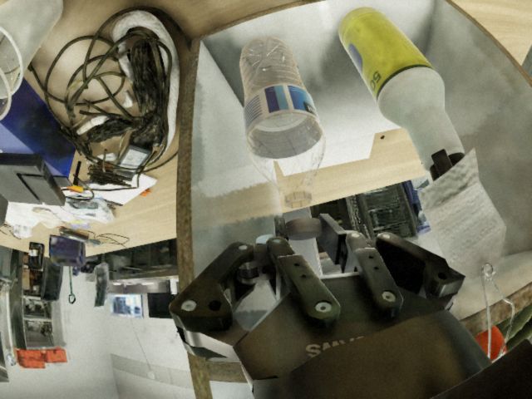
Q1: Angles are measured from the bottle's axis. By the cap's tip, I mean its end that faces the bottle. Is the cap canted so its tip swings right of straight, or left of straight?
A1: Right
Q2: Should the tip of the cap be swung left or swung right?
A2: It should be swung left.
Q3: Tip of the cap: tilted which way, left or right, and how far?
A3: 4° to the right
